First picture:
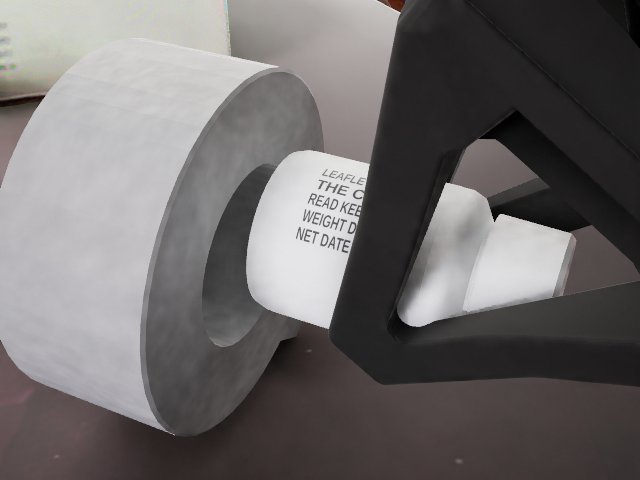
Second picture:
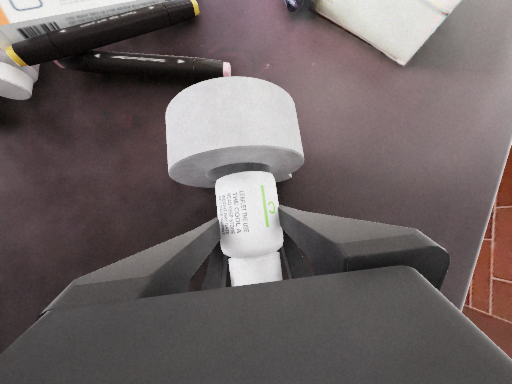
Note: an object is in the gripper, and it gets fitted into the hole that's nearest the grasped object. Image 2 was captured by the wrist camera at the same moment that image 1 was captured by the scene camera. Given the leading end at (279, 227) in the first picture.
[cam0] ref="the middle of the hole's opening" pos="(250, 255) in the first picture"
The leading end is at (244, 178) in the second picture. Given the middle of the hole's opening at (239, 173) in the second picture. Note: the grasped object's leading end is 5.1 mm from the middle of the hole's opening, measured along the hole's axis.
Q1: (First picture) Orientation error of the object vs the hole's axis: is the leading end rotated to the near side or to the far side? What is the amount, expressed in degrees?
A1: 0 deg

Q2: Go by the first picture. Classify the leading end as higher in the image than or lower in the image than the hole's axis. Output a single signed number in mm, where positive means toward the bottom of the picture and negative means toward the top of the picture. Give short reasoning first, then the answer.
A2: Leading end at (279, 227), hole at (250, 255)
Gap along the axis ≈ 5.1 mm
Pushed straight in, it lands at (257, 220)
Its miss has a component of 35.2 px toward the top of the picture
Scale that way ≈ 4.88 px/mm
Offset = 35.2 / 4.88 = 7.2 mm
=> -7.2
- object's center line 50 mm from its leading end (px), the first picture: (525, 295)
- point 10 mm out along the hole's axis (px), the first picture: (294, 268)
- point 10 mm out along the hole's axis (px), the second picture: (241, 189)
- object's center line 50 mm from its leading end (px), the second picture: (255, 271)
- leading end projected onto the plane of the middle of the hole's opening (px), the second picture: (243, 169)
